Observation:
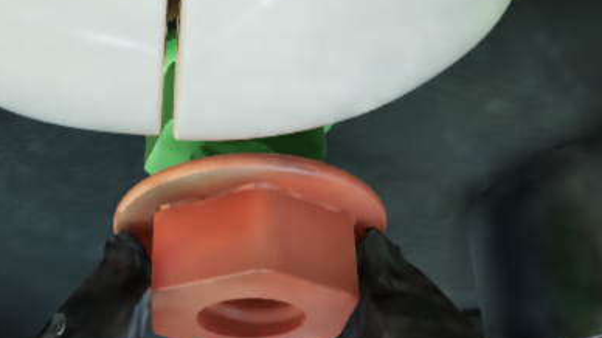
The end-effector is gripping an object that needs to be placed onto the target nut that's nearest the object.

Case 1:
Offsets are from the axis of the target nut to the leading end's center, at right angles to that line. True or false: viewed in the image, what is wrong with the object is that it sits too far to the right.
True
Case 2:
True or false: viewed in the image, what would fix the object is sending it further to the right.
False
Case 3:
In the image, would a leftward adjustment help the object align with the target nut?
Yes
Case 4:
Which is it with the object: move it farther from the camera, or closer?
Move it farther from the camera, 7.8 mm.
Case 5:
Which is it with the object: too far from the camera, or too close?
Too close to the camera, 7.8 mm.
